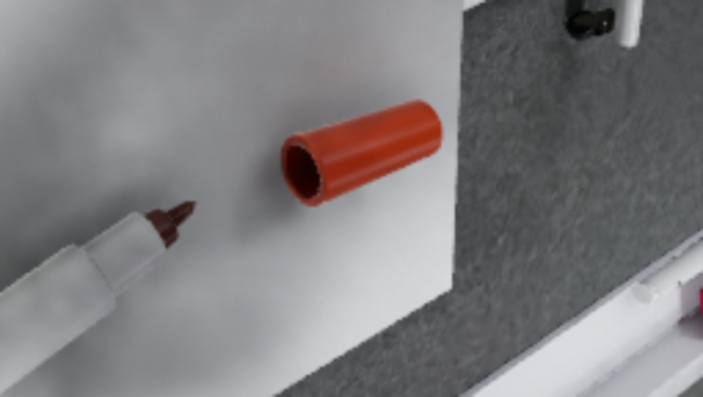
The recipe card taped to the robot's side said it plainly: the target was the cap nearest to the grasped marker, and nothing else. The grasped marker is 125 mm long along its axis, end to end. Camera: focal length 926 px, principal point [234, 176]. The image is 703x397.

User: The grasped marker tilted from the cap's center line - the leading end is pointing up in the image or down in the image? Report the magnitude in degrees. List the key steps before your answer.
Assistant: Leading end at [196, 201]
30 mm back along its center line: [76, 287]
If it were straight, that would be at [61, 250]
The difference has a component of 40.2 px down in the image
At about 5.28 px/mm, that's 40.2 / 5.28 = 7.6 mm
Its rear end leans asin(7.6 / 30) = 15° that way, so its leading end points up in the image
Final answer: Up, 15 degrees
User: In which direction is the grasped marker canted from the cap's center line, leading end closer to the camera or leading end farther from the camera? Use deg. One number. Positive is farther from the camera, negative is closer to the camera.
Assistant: -5
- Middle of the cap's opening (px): [301, 172]
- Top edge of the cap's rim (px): [292, 146]
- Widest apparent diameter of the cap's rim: 55 px
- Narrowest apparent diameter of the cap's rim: 30 px
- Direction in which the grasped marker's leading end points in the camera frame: [0.74, -0.54, 0.40]
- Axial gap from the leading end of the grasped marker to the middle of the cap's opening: 26.6 mm
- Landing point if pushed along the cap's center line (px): [300, 164]
